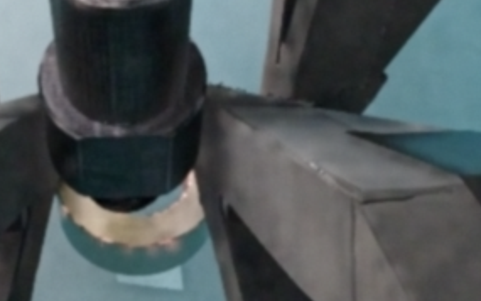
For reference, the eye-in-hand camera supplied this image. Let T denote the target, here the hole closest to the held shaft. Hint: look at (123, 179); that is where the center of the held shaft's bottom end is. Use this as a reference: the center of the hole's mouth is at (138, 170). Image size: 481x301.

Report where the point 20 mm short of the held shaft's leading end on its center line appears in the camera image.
(121, 103)
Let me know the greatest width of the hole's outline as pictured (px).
104
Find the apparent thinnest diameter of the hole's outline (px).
89
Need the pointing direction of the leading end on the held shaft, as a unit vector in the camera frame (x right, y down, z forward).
[-0.02, 0.53, 0.85]
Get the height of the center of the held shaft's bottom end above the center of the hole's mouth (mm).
4.3
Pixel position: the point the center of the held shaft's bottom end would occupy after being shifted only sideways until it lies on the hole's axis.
(139, 154)
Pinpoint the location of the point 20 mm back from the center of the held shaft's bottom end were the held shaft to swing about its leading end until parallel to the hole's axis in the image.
(123, 98)
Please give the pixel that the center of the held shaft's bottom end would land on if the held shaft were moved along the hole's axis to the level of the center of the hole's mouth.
(123, 195)
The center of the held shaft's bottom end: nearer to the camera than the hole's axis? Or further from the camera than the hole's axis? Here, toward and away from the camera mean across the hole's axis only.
Nearer
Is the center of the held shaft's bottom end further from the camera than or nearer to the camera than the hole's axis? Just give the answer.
Nearer
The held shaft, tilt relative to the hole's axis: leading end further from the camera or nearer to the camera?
Further
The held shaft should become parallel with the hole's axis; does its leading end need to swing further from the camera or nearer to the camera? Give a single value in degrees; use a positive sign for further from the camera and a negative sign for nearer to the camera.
-2
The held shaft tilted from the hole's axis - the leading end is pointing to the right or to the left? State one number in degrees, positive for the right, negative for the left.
1
